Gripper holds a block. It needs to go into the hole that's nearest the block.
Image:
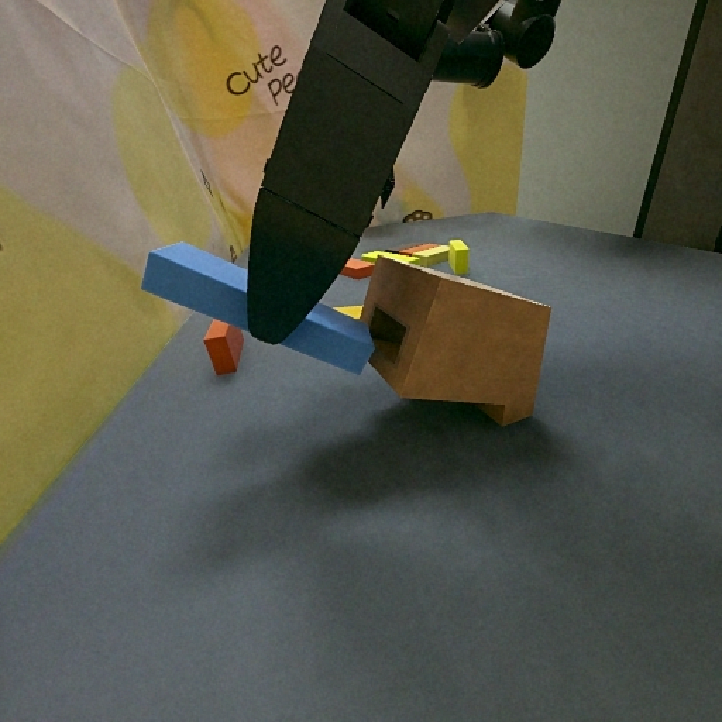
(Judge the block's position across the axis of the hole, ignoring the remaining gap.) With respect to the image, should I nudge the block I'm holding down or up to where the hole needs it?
up
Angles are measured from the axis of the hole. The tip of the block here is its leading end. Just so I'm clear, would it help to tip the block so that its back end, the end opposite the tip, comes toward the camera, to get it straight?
Yes
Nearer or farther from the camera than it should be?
farther
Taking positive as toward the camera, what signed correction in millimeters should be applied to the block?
+4.9 mm
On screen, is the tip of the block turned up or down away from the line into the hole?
down
